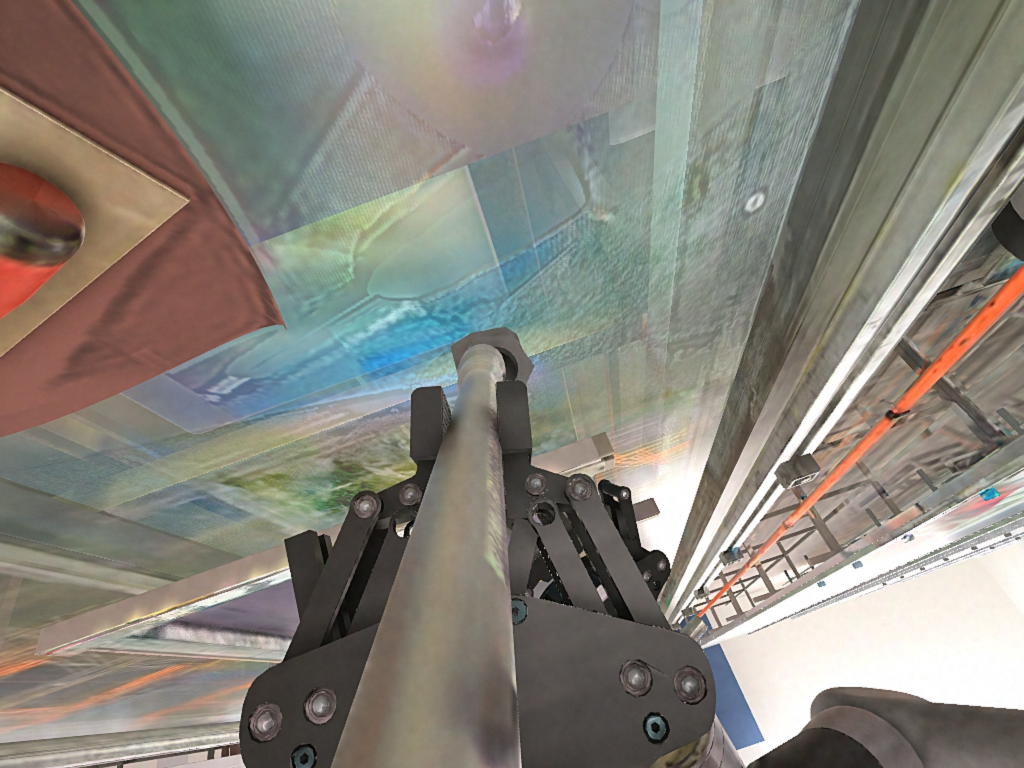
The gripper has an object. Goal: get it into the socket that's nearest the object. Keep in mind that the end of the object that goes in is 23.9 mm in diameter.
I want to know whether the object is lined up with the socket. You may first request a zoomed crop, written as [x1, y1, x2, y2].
[400, 250, 560, 410]
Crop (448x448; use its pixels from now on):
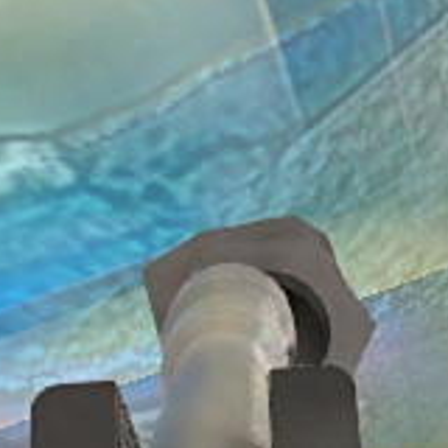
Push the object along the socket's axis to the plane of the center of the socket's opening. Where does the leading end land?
(230, 327)
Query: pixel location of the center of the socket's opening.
(268, 332)
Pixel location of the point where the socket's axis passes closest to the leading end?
(269, 327)
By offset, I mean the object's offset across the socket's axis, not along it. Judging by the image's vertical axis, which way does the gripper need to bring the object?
Down
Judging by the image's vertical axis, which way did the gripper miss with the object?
Up
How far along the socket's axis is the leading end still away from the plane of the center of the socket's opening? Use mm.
Unclear from nearly end-on: about 0 to 17 mm. A look from the side would settle it.
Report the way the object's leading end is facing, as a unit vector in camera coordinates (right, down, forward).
[-0.04, -0.19, 0.98]
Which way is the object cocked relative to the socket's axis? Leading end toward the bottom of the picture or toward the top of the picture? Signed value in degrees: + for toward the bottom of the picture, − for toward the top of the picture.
-18
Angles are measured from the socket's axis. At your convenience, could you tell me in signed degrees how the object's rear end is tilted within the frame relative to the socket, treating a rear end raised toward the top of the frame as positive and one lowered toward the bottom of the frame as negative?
-18°
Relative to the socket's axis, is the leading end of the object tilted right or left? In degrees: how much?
Right, 1°
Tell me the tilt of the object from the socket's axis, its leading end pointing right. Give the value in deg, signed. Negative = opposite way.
1
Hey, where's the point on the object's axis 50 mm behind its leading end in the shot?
(225, 369)
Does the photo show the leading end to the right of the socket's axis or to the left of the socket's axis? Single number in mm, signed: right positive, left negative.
-7.5
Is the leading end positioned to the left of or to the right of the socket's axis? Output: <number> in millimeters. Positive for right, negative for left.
-7.5
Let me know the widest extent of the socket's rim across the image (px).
126 px
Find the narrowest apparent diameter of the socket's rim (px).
122 px
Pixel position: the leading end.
(231, 323)
